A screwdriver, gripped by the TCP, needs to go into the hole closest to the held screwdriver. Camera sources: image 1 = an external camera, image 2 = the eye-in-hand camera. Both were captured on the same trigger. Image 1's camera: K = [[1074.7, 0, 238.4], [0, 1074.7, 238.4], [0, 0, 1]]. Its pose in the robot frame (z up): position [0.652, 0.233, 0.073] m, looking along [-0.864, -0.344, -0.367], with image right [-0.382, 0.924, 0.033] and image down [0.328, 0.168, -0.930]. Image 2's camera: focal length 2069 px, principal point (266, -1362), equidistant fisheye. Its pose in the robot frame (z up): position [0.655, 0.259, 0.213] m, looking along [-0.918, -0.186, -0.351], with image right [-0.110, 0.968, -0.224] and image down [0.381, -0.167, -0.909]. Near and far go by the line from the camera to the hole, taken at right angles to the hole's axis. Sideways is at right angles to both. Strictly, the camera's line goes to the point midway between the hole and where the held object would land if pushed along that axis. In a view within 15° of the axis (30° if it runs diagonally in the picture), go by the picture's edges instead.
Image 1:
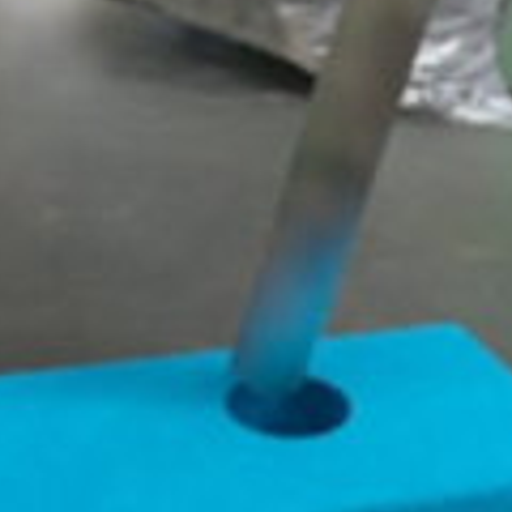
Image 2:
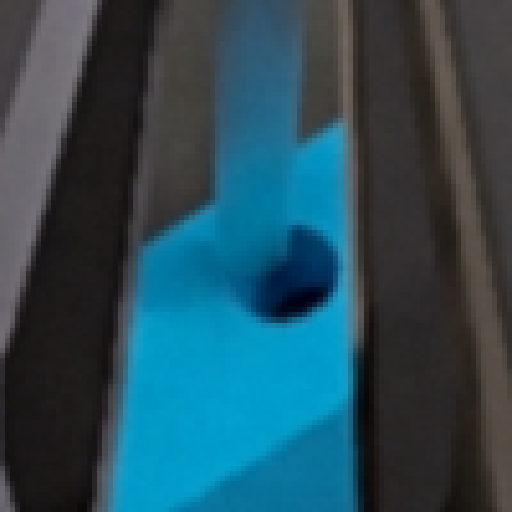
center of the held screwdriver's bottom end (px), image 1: (264, 376)
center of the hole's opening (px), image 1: (287, 404)
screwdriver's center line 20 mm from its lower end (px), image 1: (332, 169)
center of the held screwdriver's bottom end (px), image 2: (251, 249)
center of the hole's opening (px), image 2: (282, 272)
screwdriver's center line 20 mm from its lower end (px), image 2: (254, 163)
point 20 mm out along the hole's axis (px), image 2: (230, 187)
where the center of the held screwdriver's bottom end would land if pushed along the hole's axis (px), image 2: (253, 252)
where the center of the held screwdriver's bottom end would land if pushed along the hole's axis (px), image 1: (263, 384)

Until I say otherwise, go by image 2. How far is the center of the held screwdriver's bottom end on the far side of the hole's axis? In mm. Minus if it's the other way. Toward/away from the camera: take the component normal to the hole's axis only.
+3.5

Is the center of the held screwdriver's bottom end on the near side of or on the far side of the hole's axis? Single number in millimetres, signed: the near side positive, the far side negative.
-3.5

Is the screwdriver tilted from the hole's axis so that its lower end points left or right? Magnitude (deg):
12° left

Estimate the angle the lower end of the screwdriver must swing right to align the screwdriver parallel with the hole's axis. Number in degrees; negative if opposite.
+12

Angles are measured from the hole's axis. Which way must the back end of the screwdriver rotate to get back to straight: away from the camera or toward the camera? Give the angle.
Away from the camera, 7°

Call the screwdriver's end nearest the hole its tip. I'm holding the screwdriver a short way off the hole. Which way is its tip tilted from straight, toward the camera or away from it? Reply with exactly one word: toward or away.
away

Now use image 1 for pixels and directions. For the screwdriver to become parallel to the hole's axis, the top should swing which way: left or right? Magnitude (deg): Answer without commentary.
13° left

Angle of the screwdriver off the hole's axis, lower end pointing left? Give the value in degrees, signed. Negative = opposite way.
+13

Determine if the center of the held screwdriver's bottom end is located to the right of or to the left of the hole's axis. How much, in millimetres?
2.1 mm left

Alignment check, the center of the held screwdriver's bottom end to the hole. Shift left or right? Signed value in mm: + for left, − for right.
-2.1
